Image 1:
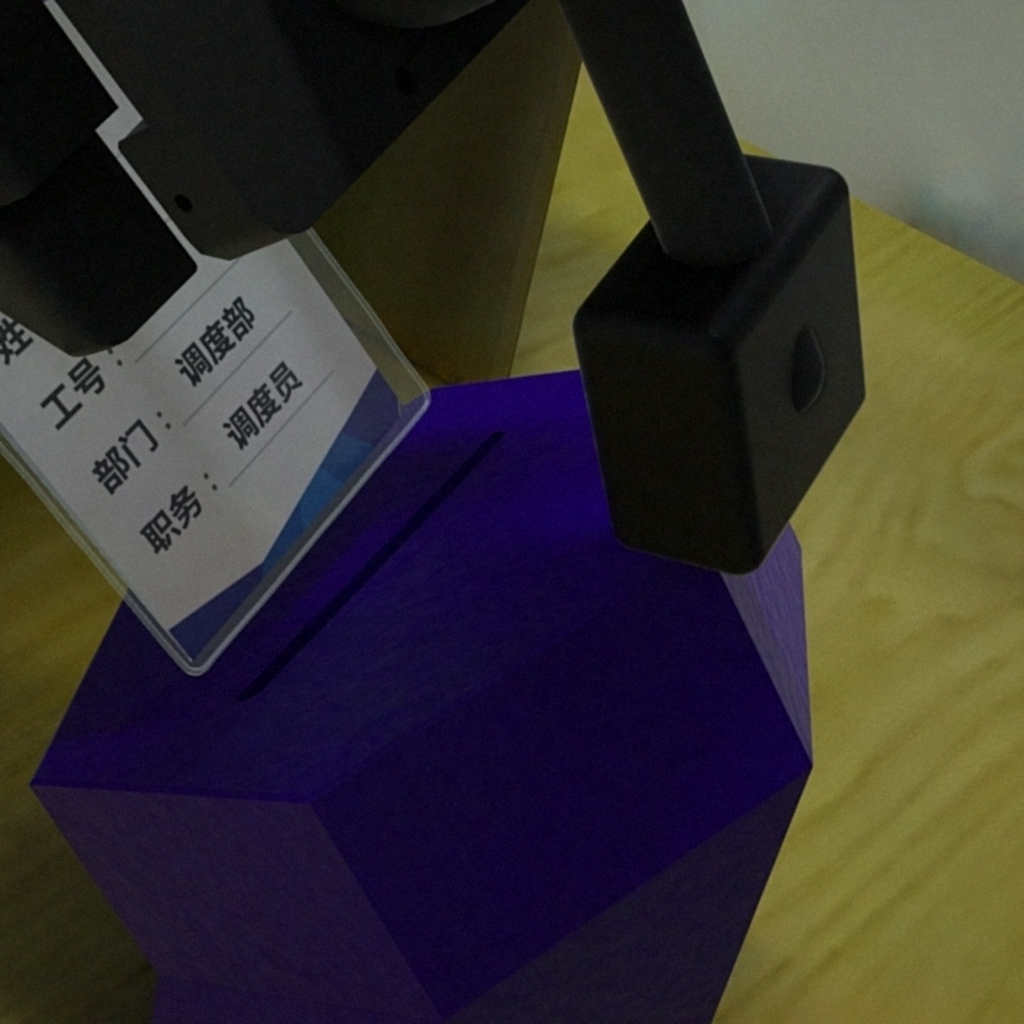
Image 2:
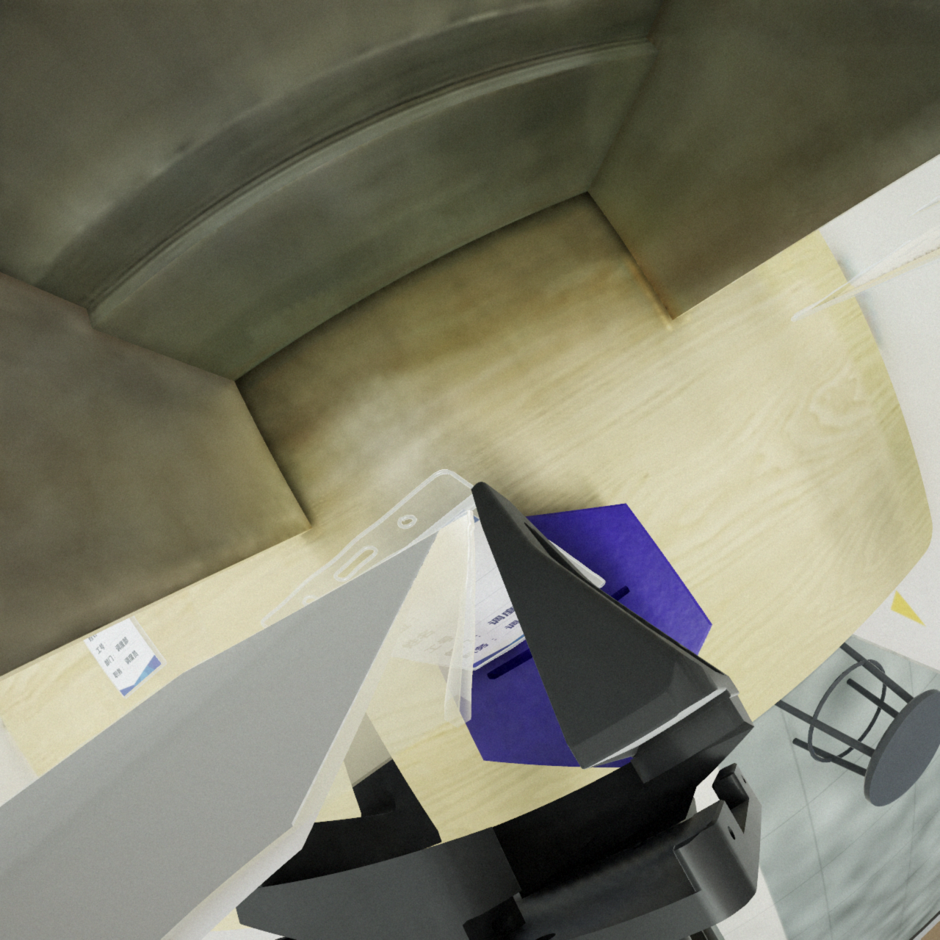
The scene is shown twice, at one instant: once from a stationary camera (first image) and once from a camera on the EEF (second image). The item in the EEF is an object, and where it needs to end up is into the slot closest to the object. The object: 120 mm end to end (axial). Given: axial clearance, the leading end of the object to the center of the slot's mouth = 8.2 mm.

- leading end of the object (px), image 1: [323, 535]
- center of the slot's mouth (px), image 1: [381, 557]
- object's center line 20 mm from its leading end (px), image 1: [255, 445]
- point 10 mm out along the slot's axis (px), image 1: [355, 510]
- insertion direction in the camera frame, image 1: [0.43, 0.81, 0.40]
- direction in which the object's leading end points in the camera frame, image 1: [0.54, 0.76, 0.36]
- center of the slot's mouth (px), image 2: [557, 636]
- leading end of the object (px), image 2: [538, 630]
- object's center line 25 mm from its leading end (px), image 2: [512, 621]
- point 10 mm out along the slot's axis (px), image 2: [551, 635]
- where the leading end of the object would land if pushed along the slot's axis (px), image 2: [543, 631]
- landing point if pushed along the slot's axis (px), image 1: [345, 573]

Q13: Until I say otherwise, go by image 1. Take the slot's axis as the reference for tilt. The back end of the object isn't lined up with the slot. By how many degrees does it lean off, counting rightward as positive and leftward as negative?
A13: -7°

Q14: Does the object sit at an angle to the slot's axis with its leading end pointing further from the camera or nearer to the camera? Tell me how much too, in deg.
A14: 3° nearer

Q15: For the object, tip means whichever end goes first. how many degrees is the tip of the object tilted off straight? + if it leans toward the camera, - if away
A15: +3°

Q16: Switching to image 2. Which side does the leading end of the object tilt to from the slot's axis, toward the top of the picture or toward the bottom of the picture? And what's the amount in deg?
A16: 1° down

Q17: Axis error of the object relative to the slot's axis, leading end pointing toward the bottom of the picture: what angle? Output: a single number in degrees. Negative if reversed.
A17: 1

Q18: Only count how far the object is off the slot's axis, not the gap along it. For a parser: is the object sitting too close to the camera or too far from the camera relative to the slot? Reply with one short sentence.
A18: It is too far from the camera.

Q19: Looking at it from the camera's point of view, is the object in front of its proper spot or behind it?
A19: behind
